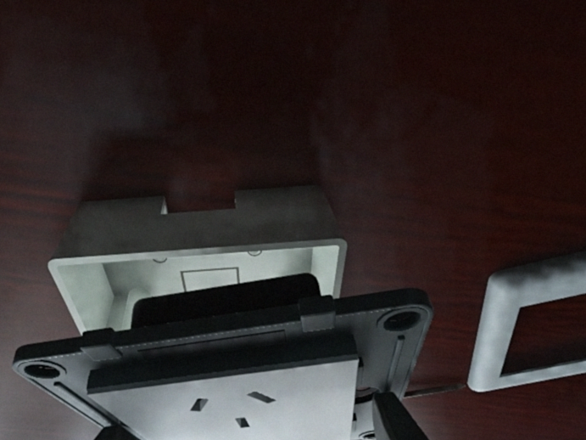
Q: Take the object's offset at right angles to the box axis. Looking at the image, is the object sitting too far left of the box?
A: No

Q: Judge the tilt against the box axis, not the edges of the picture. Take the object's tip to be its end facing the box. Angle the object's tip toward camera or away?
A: away

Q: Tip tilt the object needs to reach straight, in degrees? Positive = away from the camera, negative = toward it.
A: +12°

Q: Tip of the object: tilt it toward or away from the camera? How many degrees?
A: Away, 12°

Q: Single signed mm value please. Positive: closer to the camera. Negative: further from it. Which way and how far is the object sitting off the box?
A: 26

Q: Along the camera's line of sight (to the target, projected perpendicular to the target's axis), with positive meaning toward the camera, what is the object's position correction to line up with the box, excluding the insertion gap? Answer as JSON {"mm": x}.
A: {"mm": -26}

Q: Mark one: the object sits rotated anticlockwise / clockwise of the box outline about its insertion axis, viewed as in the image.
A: anticlockwise

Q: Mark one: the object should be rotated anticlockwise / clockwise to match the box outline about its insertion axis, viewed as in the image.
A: clockwise
